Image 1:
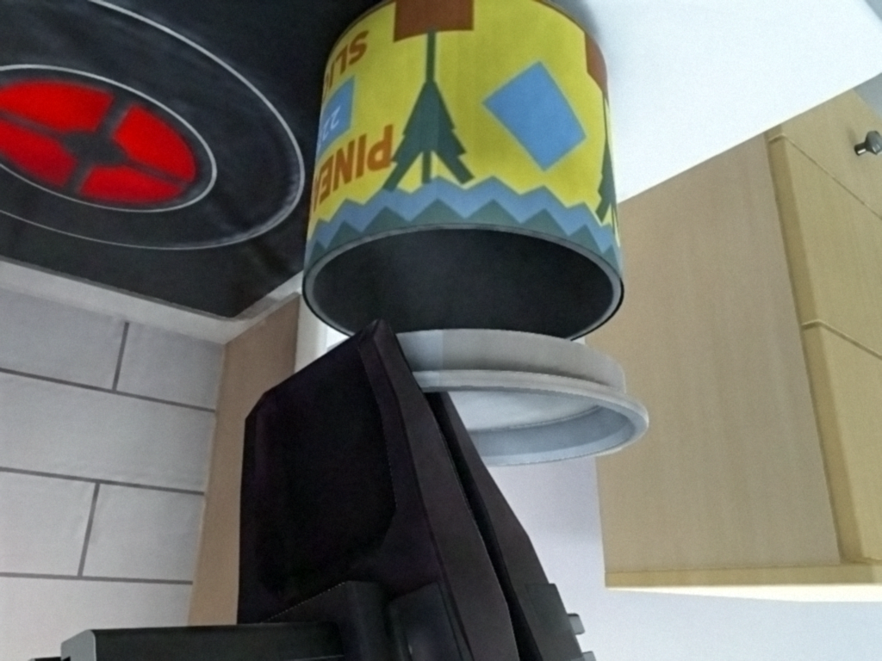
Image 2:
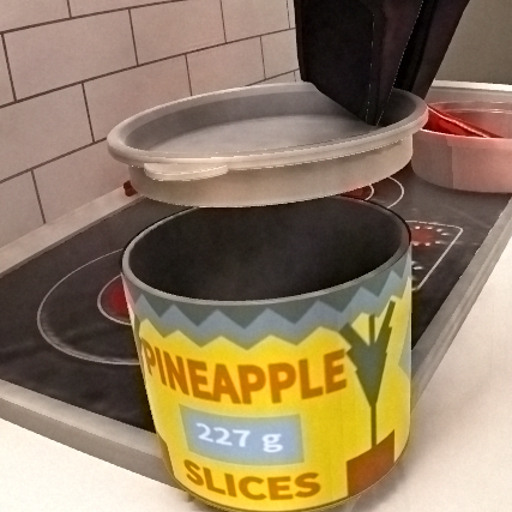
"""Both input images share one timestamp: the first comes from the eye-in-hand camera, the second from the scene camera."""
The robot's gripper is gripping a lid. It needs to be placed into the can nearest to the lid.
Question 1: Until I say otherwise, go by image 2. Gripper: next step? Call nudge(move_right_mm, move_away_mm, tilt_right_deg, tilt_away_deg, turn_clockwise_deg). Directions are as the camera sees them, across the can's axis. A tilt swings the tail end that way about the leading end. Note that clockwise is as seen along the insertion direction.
nudge(-2.9, 0.3, 1, 1, 0)
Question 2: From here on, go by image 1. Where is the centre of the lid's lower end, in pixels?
[464, 384]
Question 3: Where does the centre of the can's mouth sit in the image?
[461, 304]
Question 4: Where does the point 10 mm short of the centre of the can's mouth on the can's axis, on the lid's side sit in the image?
[461, 350]
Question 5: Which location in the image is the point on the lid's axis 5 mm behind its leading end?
[464, 410]
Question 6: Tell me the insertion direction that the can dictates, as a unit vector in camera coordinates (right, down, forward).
[0.02, -0.93, 0.37]
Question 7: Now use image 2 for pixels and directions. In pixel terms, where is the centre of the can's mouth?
[264, 237]
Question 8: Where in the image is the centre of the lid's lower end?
[270, 157]
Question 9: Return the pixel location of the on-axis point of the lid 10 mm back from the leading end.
[265, 110]
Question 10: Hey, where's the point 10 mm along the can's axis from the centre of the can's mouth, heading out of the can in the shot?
[259, 193]
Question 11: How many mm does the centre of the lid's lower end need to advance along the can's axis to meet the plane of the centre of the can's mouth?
17.6 mm
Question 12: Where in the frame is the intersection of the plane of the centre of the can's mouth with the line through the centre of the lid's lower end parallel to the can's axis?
[277, 236]
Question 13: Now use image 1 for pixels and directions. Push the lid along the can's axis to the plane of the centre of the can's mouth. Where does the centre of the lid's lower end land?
[465, 298]
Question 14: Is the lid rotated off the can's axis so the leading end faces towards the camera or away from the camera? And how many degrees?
Towards, 1°
